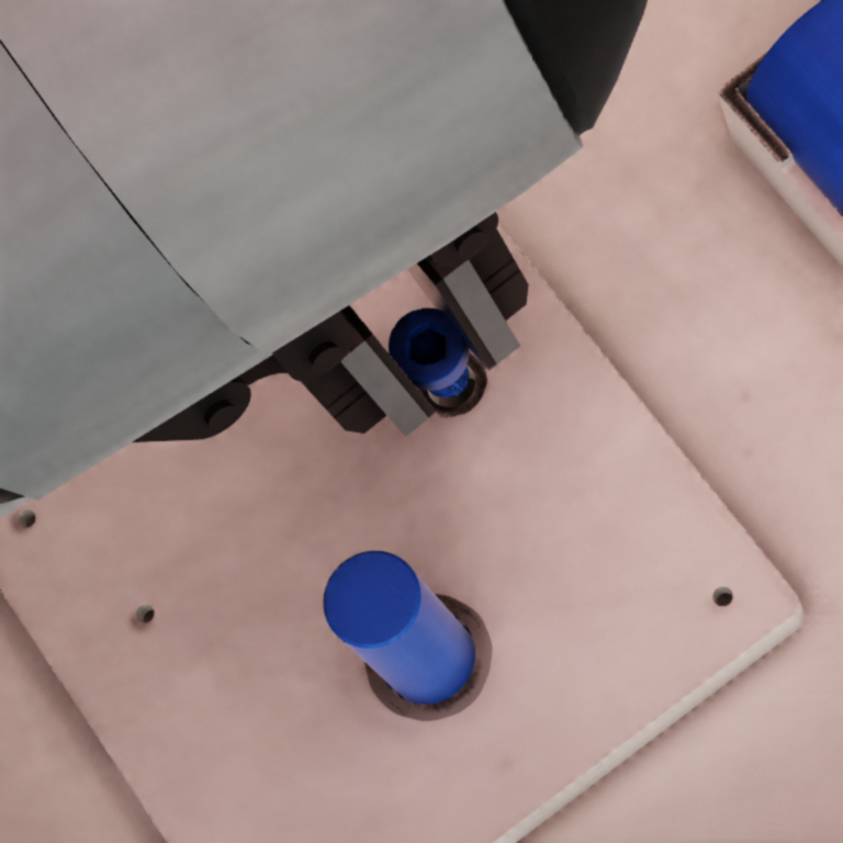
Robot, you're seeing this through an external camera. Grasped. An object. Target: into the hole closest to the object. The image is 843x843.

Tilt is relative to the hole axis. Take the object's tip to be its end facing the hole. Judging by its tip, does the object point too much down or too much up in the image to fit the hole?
up
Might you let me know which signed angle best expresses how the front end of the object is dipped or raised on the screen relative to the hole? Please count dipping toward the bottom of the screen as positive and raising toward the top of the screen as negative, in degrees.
-9°
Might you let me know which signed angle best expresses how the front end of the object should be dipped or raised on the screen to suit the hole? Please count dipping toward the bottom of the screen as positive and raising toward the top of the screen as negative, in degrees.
+9°
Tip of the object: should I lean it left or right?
Right.
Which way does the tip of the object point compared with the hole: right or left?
Left
